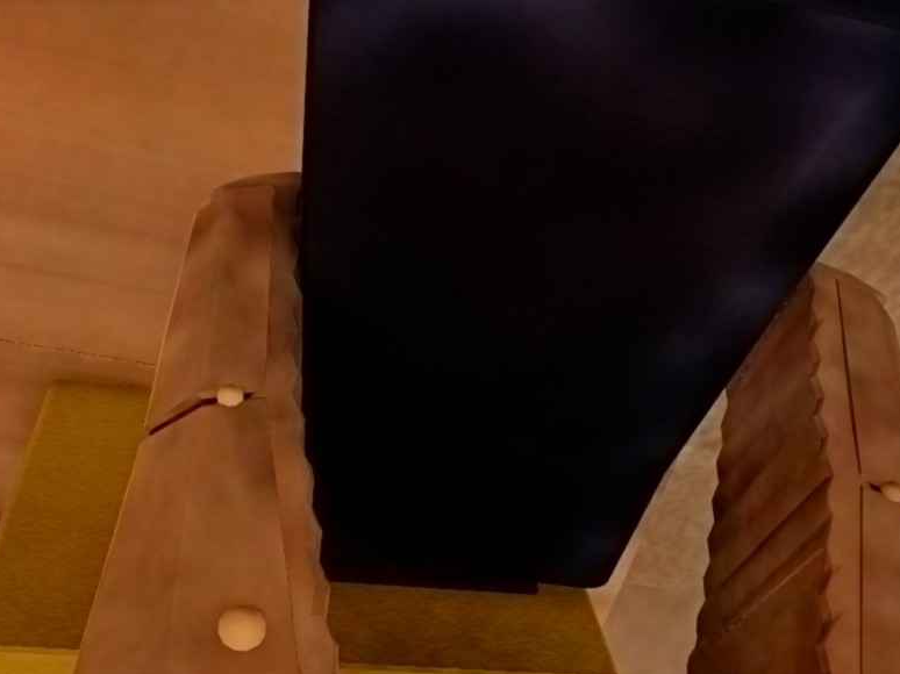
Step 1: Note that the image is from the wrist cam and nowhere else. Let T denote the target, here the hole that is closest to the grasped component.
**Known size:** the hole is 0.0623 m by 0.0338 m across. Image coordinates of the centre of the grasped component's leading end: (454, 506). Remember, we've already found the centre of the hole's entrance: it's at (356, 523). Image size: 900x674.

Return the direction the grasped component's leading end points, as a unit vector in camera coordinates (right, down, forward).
[-0.14, 0.52, 0.84]

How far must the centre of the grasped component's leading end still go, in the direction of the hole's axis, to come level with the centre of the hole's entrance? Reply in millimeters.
10.9 mm

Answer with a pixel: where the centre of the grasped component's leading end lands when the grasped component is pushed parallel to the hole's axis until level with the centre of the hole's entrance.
(444, 551)

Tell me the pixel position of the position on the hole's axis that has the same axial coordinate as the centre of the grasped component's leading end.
(364, 478)

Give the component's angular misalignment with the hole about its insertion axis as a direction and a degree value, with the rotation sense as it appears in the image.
clockwise 7 deg

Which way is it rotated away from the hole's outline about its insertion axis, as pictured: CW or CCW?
CW

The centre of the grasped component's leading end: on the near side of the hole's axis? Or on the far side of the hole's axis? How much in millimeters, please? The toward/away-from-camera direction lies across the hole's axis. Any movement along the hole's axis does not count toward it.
Near side, 3.1 mm

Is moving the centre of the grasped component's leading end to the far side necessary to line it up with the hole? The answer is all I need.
Yes

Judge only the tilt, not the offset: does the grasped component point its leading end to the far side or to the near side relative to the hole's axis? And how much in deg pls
Far side, 27°

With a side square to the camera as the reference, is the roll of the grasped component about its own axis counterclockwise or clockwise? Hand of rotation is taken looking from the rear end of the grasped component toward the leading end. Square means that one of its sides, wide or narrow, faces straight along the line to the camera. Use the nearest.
Counterclockwise
